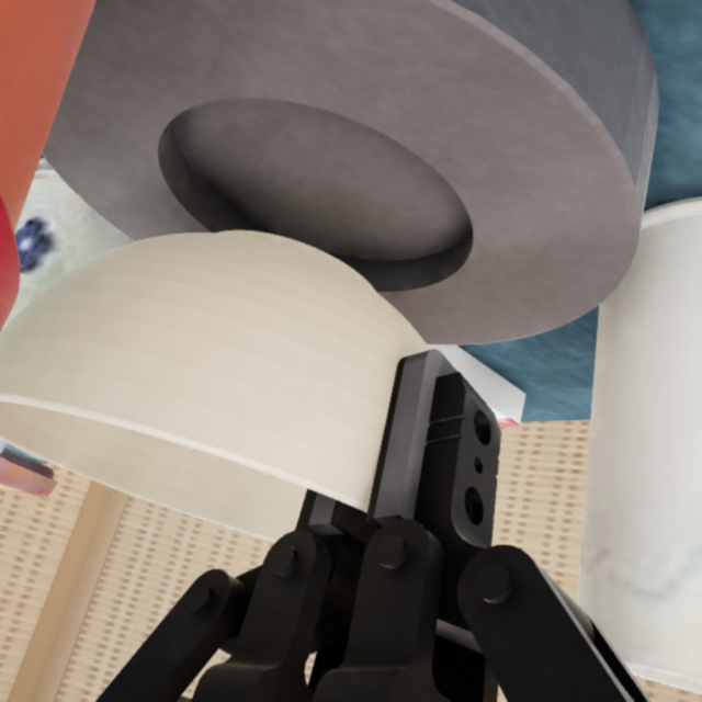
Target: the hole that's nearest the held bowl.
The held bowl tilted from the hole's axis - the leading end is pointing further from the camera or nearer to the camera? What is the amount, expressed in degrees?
0 degrees
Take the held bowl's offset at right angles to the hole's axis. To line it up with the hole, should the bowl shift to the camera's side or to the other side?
the camera's side
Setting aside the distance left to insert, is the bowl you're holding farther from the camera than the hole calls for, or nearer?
Farther
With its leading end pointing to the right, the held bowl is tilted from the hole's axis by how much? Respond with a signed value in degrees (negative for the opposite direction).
1
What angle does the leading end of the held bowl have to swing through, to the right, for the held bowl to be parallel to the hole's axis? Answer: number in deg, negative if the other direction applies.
-1
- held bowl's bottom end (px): (289, 284)
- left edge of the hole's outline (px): (158, 155)
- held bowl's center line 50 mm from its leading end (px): (225, 463)
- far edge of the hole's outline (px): (292, 274)
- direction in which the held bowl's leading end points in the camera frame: [0.28, -0.89, 0.35]
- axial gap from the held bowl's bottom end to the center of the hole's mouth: 0.0134 m
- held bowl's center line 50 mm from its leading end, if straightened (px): (228, 464)
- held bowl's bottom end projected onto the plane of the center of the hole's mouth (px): (304, 241)
